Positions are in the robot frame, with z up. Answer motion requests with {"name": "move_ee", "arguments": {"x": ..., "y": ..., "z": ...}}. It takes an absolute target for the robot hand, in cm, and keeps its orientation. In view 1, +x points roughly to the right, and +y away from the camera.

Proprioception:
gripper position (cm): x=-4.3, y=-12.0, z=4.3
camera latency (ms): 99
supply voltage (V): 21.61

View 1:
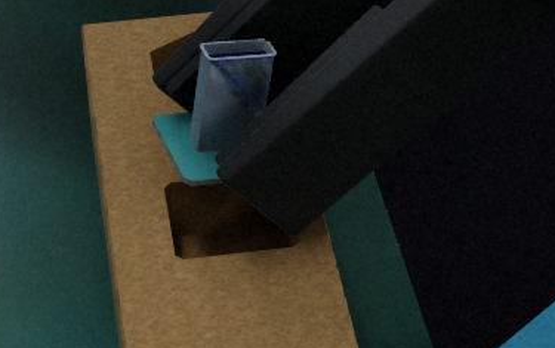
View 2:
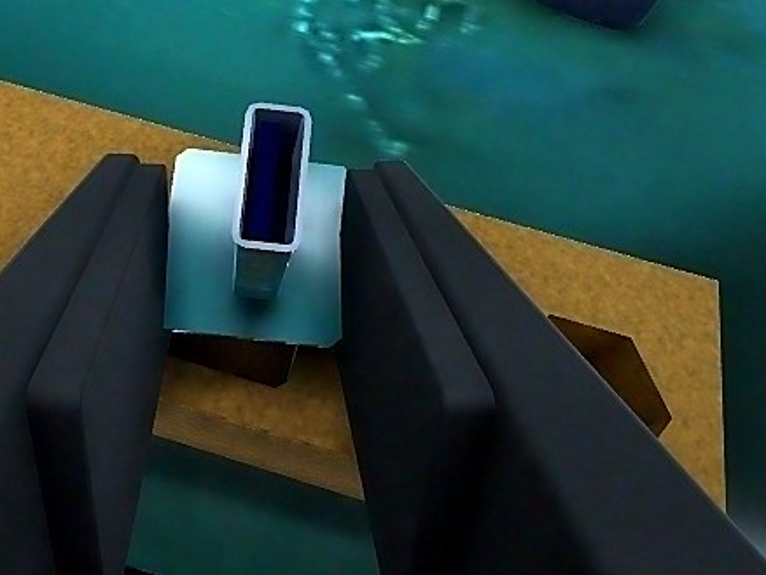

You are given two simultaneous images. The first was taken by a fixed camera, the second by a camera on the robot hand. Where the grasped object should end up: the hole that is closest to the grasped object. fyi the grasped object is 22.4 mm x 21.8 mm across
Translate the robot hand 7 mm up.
{"name": "move_ee", "arguments": {"x": -4.3, "y": -12.0, "z": 5.0}}
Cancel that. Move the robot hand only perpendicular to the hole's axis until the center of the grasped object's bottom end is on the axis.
{"name": "move_ee", "arguments": {"x": -4.2, "y": -12.3, "z": 4.3}}
